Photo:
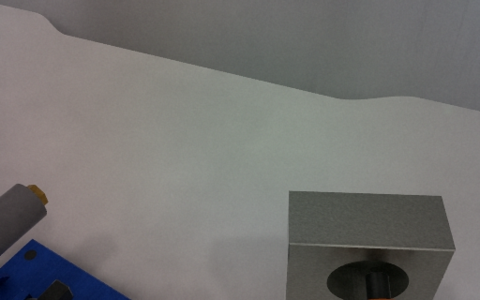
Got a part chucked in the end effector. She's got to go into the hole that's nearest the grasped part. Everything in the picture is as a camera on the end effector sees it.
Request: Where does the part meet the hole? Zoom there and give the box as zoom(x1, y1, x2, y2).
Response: zoom(250, 90, 460, 300)
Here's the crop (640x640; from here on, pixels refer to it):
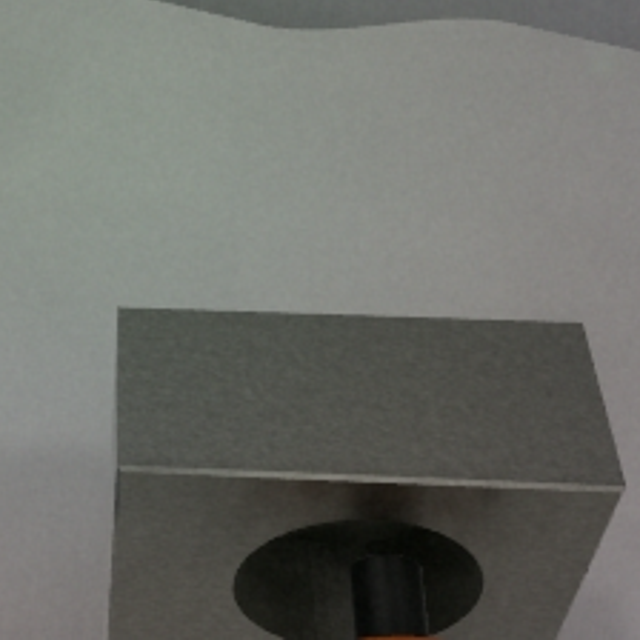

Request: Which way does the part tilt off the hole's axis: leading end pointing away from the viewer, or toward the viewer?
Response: Toward

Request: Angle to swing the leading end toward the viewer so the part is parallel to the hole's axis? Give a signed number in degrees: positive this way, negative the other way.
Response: -12.0

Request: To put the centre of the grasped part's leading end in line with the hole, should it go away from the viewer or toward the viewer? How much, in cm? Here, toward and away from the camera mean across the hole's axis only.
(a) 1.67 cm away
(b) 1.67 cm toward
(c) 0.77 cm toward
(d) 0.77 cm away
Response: d

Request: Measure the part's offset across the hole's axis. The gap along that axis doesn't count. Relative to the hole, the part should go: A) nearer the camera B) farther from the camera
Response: B
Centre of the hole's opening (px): (356, 588)
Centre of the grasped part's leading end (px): (384, 564)
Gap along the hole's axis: 0.15 cm
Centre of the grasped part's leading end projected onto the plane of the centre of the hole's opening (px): (383, 554)
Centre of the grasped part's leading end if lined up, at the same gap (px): (357, 597)
